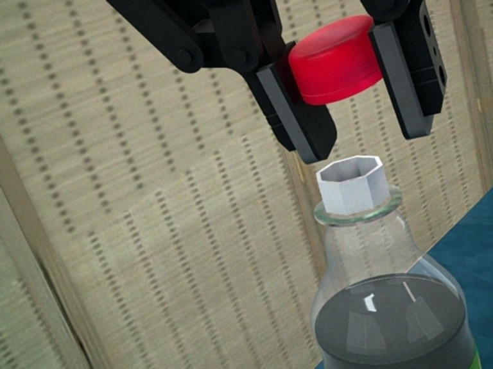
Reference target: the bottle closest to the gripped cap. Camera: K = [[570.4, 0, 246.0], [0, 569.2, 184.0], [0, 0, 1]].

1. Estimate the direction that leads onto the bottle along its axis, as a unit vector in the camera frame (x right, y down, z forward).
[0.30, 0.90, 0.33]

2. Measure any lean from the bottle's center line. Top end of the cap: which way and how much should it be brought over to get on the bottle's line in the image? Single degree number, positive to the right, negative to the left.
8°

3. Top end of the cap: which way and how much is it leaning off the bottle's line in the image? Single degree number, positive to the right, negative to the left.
-8°

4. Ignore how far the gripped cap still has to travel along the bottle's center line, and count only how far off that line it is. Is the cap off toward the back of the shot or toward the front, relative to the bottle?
Toward the front

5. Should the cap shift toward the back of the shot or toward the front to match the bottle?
Toward the back

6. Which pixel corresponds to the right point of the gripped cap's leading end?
[393, 59]

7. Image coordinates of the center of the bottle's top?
[348, 169]

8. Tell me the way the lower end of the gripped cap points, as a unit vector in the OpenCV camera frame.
[0.44, 0.80, 0.40]

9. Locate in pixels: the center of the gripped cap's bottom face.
[347, 80]

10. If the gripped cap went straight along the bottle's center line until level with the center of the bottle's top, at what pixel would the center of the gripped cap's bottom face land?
[371, 175]

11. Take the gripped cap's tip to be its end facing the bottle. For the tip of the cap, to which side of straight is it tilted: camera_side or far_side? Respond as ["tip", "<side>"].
["tip", "far_side"]

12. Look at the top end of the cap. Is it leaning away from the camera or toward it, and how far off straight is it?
Toward the camera, 7 degrees

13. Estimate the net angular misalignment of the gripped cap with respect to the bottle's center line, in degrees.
11 degrees
